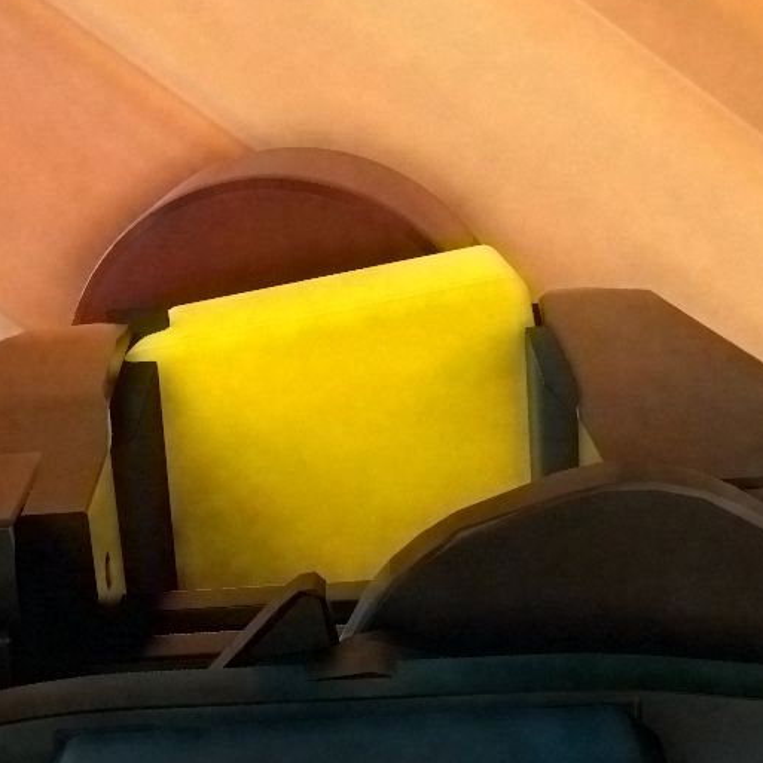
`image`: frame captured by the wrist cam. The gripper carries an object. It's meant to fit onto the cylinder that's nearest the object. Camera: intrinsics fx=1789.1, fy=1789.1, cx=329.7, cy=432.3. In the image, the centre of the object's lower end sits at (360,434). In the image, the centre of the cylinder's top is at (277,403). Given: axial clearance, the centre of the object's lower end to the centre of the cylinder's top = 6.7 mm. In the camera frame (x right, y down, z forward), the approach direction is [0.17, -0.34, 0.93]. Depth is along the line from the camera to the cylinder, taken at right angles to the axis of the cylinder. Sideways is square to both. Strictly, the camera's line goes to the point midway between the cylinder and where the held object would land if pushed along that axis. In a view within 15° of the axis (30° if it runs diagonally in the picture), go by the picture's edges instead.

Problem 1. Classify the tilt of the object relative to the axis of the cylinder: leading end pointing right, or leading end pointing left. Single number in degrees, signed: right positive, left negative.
-3
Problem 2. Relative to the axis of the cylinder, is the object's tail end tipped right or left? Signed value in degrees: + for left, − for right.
-3
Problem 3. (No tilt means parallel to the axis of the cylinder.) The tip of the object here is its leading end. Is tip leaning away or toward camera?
away
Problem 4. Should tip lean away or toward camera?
toward
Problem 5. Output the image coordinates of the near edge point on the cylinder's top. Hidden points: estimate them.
(380,210)
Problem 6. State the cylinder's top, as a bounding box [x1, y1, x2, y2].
[62, 183, 499, 605]
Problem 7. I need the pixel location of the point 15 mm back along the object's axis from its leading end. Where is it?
(360,468)
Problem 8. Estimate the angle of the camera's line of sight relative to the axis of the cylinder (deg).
22
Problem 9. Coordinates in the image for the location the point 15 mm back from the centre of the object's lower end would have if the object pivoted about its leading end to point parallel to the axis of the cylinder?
(331,497)
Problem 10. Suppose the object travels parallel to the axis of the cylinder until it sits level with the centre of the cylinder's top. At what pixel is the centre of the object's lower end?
(372,410)
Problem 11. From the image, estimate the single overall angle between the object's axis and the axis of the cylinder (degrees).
13
